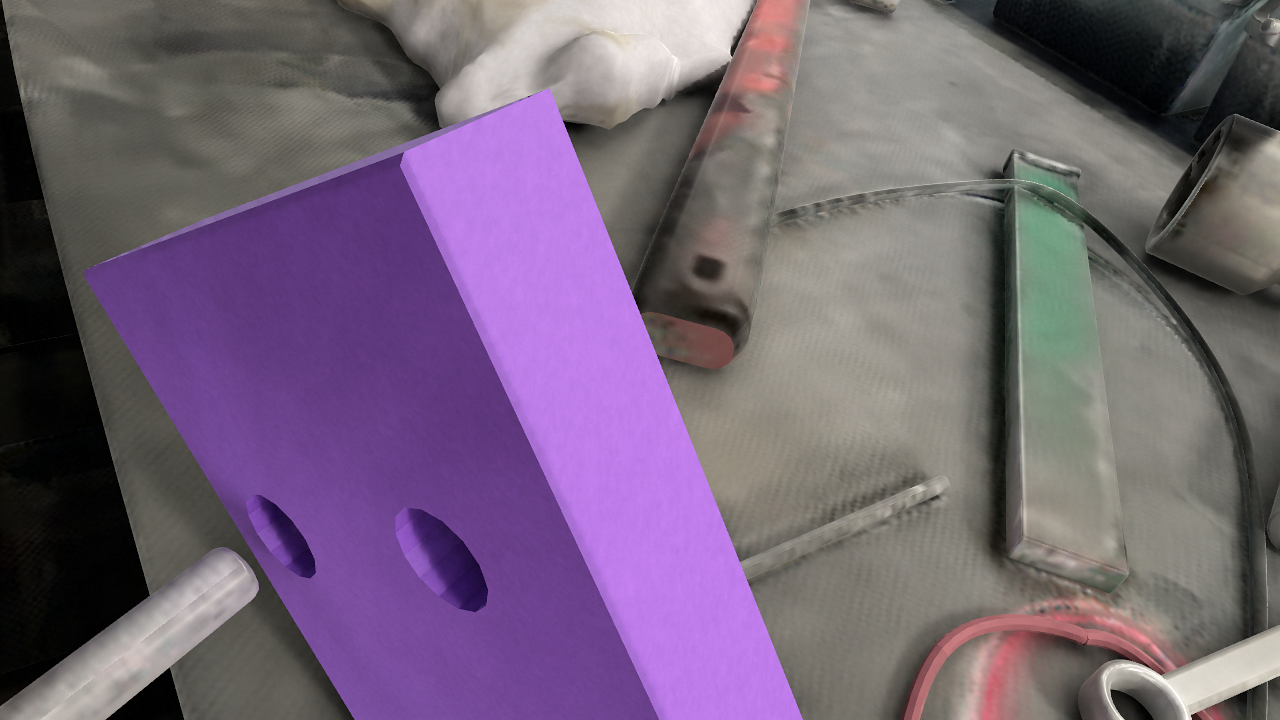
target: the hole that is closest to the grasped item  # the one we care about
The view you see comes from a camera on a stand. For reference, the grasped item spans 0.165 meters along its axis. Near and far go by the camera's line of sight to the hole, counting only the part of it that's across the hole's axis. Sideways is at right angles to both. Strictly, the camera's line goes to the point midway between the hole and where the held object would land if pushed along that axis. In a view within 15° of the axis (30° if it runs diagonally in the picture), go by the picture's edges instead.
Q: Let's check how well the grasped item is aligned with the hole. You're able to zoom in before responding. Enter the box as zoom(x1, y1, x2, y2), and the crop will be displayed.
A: zoom(0, 340, 380, 720)
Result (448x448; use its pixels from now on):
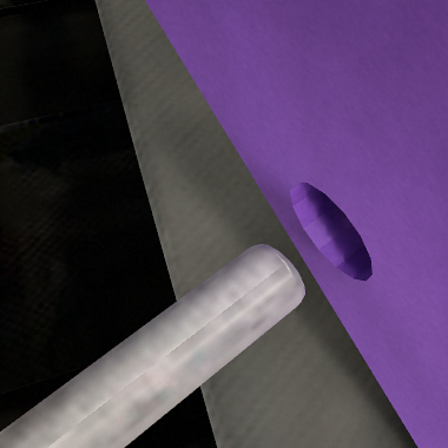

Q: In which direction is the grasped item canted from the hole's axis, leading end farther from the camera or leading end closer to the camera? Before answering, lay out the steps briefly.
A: If it were straight, the grasped item would be seen about 74° from end-on
It's seen about 69° from end-on
Its rear end leans 74 - 69 = 5° closer to the camera, so its leading end points farther from the camera
Answer: farther

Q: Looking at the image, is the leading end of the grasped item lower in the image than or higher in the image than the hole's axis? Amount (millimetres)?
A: 0.3 mm lower

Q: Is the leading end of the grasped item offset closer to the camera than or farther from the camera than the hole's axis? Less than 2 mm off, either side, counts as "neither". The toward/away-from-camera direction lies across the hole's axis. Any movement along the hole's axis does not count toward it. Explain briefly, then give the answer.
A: Leading end at (283, 269), hole at (330, 232)
Gap along the axis ≈ 6.0 mm
Pushed straight in, it lands at (324, 239)
Its miss has a component of 9.1 px farther from the camera
Scale that way ≈ 2.82 px/mm
Offset = 9.1 / 2.82 = 3.2 mm
Answer: farther

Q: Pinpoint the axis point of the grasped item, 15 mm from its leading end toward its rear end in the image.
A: (173, 353)

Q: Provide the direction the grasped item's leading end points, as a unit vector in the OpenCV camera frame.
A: [0.51, -0.46, 0.73]

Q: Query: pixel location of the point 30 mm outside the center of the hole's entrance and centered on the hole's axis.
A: (93, 405)

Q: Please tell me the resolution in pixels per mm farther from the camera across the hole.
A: 2.9
